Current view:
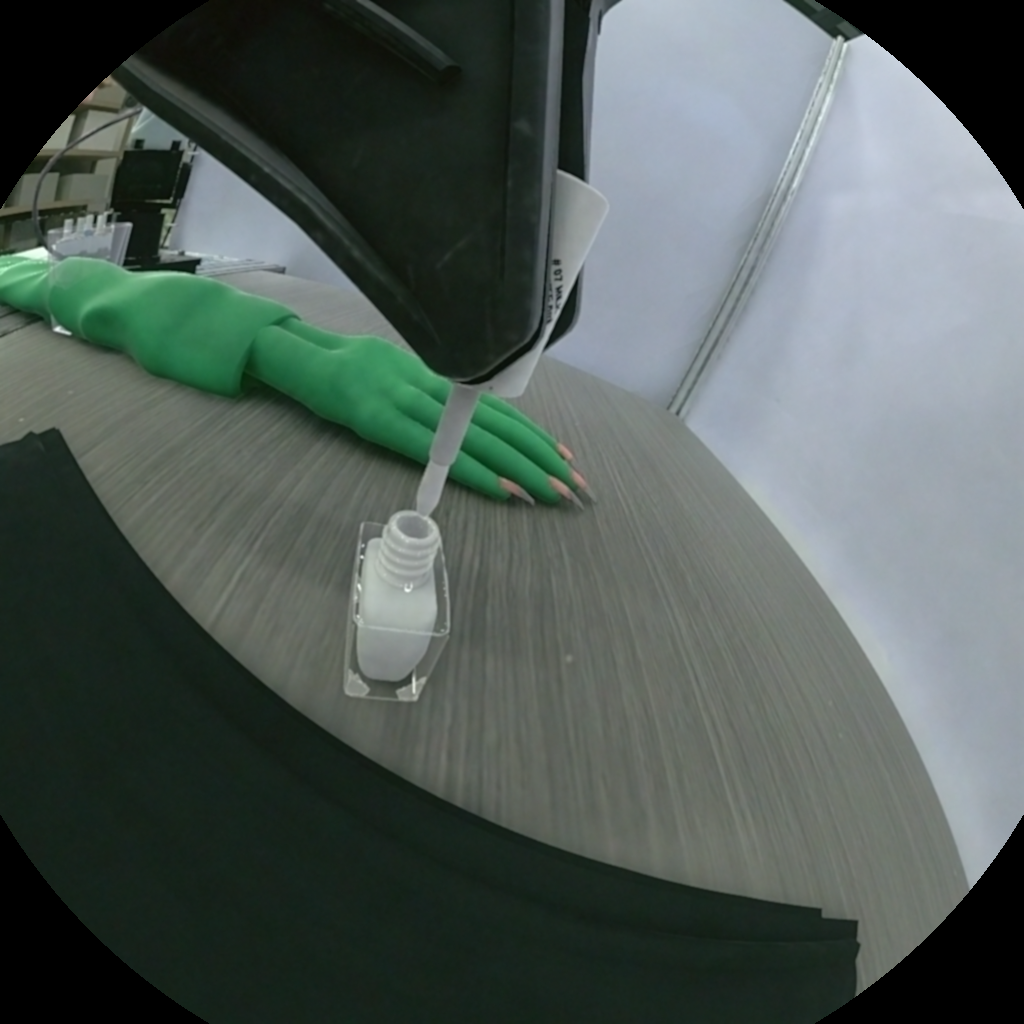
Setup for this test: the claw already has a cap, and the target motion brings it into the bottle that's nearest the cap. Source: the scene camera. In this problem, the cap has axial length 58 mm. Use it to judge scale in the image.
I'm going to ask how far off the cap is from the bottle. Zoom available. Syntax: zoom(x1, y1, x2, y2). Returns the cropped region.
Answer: zoom(250, 390, 520, 660)
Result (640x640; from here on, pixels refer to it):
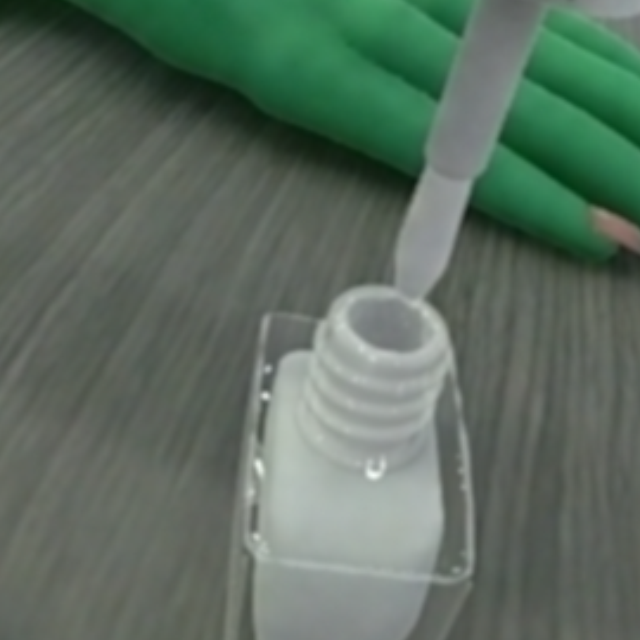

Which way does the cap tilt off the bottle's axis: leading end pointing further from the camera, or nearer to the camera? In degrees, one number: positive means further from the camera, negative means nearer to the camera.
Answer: 1

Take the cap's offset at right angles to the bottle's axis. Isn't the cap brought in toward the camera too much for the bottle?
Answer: Yes

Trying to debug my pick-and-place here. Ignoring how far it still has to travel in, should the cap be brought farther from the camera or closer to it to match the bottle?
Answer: Farther

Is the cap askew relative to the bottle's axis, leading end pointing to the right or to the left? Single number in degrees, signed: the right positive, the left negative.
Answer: -1

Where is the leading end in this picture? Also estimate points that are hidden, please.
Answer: [408, 293]

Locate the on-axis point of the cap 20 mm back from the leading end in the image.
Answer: [491, 58]

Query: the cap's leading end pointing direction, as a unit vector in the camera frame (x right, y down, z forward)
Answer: [-0.38, 0.76, 0.52]

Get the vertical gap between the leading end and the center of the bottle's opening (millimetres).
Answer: 7 mm

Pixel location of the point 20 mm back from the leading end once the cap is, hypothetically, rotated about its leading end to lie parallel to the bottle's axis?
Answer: [488, 54]

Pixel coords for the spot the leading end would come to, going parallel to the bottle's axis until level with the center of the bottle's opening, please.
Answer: [387, 361]
